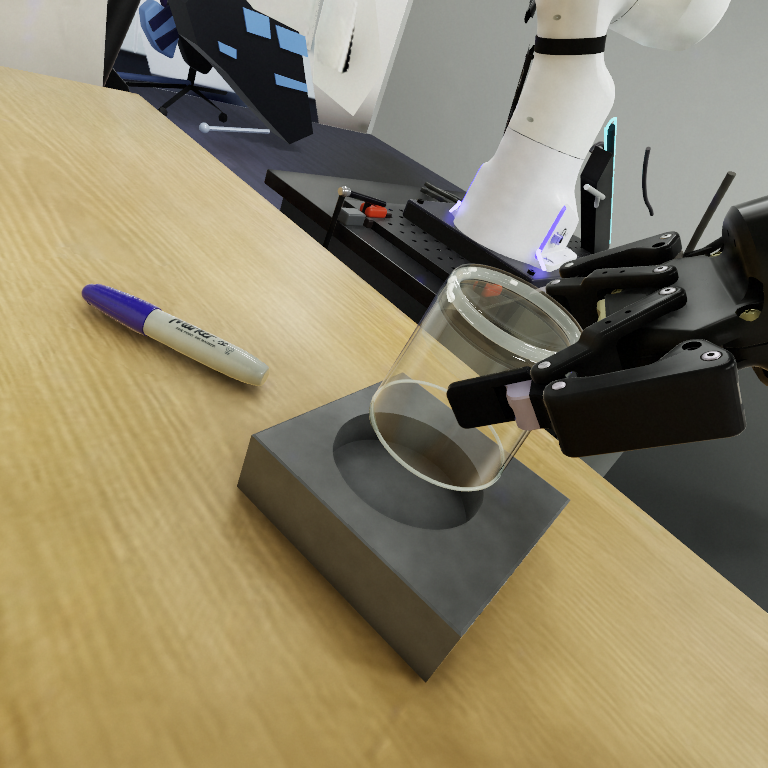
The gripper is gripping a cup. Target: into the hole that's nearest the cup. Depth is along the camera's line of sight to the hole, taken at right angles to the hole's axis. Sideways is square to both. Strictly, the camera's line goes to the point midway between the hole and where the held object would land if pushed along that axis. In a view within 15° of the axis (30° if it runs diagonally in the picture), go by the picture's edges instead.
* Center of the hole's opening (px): (409, 465)
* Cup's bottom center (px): (437, 433)
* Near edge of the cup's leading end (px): (414, 477)
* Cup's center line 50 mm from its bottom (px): (481, 366)
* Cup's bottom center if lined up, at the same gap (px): (419, 446)
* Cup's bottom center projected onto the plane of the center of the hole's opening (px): (427, 451)
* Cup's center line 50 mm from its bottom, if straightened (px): (475, 360)

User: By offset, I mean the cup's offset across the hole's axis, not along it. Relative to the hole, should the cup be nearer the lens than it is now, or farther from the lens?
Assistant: Nearer

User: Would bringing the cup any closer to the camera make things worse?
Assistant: No

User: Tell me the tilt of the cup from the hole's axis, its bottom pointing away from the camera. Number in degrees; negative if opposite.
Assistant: +2

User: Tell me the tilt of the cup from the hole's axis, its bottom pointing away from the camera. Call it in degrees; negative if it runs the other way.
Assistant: +2

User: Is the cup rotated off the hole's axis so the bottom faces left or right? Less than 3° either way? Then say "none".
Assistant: Left

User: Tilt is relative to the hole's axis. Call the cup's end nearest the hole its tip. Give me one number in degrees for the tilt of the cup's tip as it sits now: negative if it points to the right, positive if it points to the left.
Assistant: +4°
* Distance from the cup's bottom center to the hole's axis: 20 mm
